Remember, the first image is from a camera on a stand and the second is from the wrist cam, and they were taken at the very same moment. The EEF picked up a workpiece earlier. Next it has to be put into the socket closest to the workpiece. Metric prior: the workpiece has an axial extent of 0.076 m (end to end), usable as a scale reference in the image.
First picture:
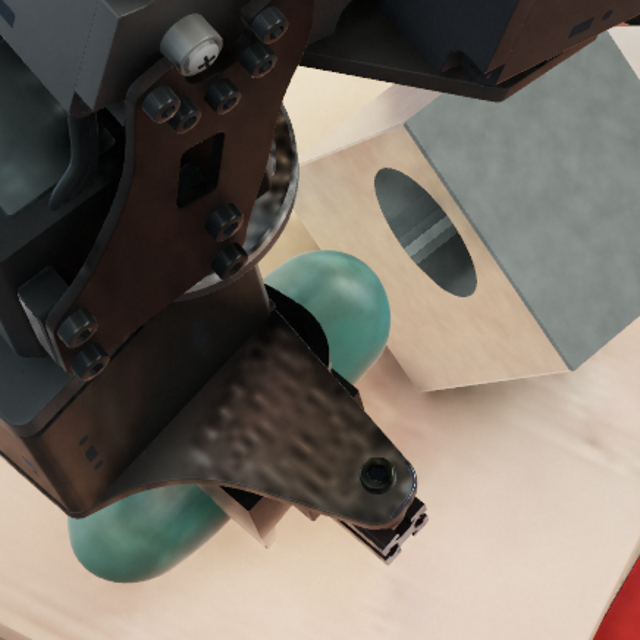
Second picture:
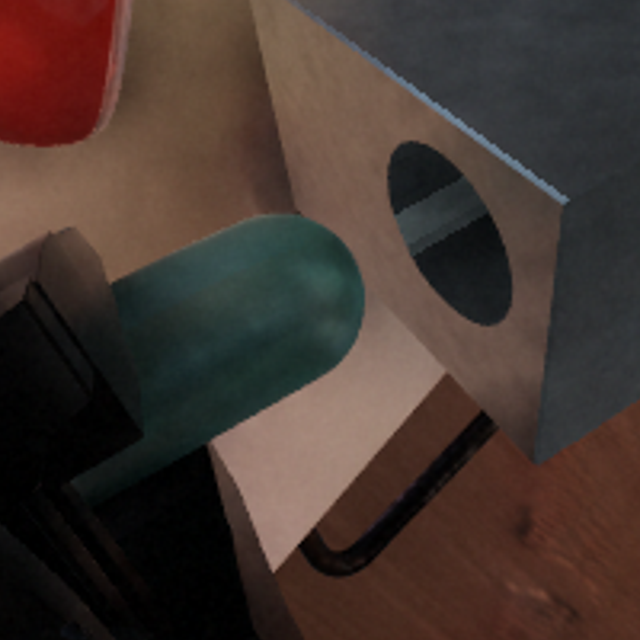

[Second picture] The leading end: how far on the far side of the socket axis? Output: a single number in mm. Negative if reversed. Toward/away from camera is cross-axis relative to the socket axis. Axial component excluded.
1.9
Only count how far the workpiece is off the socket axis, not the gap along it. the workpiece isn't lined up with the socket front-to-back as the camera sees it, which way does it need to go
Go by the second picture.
forward, toward the camera
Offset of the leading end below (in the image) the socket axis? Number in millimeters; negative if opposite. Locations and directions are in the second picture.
-3.3
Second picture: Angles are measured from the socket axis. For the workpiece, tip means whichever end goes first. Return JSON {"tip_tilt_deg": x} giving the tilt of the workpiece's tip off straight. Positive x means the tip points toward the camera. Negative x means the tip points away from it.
{"tip_tilt_deg": 13}
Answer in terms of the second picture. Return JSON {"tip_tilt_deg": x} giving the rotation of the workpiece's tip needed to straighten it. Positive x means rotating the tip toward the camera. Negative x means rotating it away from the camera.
{"tip_tilt_deg": -13}
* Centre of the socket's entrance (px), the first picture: (424, 233)
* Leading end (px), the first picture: (369, 268)
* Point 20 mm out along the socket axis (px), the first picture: (346, 294)
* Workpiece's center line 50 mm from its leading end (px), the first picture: (183, 461)
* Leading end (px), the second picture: (354, 257)
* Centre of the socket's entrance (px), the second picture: (444, 235)
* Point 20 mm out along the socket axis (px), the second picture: (317, 308)
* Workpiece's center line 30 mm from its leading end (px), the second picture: (157, 364)
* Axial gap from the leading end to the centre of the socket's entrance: 11.7 mm
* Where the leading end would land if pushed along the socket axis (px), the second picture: (426, 217)
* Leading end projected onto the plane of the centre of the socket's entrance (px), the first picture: (415, 233)
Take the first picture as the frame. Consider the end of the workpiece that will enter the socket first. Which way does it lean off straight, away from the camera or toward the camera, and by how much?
Toward the camera, 10°
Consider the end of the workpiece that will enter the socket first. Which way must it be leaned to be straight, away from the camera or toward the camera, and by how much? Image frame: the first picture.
Away from the camera, 10°
